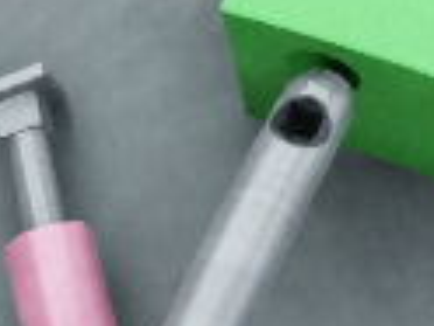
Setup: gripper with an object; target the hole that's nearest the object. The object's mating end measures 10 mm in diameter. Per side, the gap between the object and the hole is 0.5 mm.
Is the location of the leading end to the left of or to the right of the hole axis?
Right

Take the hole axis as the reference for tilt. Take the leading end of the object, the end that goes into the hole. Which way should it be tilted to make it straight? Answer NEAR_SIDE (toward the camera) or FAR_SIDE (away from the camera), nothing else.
NEAR_SIDE

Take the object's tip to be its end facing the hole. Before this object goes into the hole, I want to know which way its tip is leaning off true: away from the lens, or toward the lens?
Away from the lens

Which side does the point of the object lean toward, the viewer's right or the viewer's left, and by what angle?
The viewer's right, 5°

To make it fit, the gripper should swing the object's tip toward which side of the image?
Left
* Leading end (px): [329, 83]
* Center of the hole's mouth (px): [323, 71]
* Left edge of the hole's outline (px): [286, 57]
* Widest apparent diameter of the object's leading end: 59 px
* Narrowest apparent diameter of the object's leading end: 30 px
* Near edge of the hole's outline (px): [329, 55]
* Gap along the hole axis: 1.8 mm
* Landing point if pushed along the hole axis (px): [333, 72]
